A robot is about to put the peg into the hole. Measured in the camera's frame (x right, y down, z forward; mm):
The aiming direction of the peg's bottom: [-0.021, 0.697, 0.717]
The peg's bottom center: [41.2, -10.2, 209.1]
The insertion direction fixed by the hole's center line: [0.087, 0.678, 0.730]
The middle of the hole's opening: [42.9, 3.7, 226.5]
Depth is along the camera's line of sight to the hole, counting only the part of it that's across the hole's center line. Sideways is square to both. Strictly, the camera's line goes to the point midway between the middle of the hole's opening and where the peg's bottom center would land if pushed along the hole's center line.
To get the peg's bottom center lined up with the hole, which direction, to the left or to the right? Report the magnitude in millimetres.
left, 0.6 mm

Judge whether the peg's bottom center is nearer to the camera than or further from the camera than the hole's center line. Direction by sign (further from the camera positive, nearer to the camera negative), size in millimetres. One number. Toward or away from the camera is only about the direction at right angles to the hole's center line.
-1.5

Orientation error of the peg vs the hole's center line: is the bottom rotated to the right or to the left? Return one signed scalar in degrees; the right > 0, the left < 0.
-6

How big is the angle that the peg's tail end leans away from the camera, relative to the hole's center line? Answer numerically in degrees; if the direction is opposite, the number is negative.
+2
